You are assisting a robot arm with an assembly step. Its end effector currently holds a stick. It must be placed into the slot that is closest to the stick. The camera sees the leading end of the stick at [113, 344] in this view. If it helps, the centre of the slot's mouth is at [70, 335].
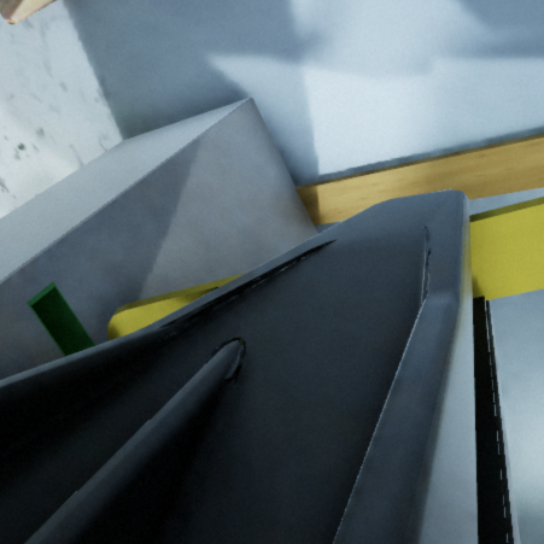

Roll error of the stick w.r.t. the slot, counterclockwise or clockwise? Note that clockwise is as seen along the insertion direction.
Counterclockwise
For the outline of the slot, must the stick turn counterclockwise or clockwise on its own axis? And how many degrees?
Clockwise, 2.7 deg
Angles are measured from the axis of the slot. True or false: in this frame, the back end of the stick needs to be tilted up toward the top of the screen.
False
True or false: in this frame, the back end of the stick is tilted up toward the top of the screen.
True
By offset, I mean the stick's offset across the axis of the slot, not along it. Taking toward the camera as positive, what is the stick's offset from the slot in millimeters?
-5.2 mm
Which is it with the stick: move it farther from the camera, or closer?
Move it closer to the camera, 5.2 mm.
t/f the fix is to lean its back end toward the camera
true
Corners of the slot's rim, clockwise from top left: [31, 305], [55, 286], [105, 362], [84, 383]
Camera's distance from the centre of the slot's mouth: 10.0 cm
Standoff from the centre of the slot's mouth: 3.7 mm
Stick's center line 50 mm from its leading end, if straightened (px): [404, 333]
